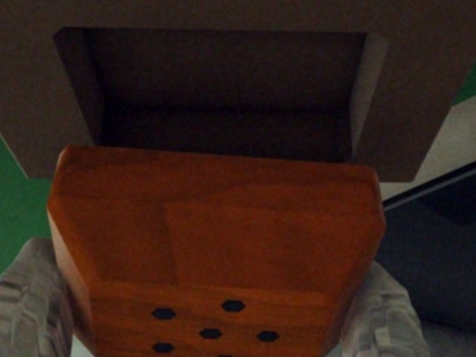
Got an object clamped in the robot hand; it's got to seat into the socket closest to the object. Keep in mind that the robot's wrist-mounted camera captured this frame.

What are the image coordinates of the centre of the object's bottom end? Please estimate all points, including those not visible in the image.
[215, 225]
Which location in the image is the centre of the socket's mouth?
[224, 106]
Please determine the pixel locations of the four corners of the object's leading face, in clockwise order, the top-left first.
[65, 136], [375, 159], [329, 292], [85, 279]
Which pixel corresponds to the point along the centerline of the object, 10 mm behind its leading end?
[213, 278]
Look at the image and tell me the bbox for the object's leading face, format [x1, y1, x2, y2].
[65, 136, 375, 292]
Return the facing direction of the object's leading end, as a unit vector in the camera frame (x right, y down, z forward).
[-0.01, -0.74, 0.67]
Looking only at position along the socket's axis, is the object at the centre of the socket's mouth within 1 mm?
no
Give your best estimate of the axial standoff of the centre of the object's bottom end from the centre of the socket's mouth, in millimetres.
15 mm
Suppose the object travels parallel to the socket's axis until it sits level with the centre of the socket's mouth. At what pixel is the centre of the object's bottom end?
[218, 140]
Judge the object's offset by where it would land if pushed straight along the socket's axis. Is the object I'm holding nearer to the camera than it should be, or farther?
It's farther than it should be.
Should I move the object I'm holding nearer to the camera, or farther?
I should move it nearer.
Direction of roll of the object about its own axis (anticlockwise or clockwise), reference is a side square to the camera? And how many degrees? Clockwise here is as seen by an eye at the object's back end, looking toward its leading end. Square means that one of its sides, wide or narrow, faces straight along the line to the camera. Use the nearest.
clockwise, 2 deg
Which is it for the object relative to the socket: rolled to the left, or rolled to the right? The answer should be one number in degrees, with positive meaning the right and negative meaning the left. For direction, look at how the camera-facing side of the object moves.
5
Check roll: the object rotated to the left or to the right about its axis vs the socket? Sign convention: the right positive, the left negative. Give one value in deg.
5
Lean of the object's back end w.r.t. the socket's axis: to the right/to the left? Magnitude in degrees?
left, 1 deg
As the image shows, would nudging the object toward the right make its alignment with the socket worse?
No
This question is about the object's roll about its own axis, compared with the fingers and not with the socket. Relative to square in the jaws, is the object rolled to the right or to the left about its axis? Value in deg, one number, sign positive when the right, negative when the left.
1
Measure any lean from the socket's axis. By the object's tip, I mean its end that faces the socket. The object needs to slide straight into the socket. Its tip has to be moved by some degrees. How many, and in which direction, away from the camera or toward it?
15 degrees, toward the camera.
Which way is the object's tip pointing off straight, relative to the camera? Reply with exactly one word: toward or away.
away
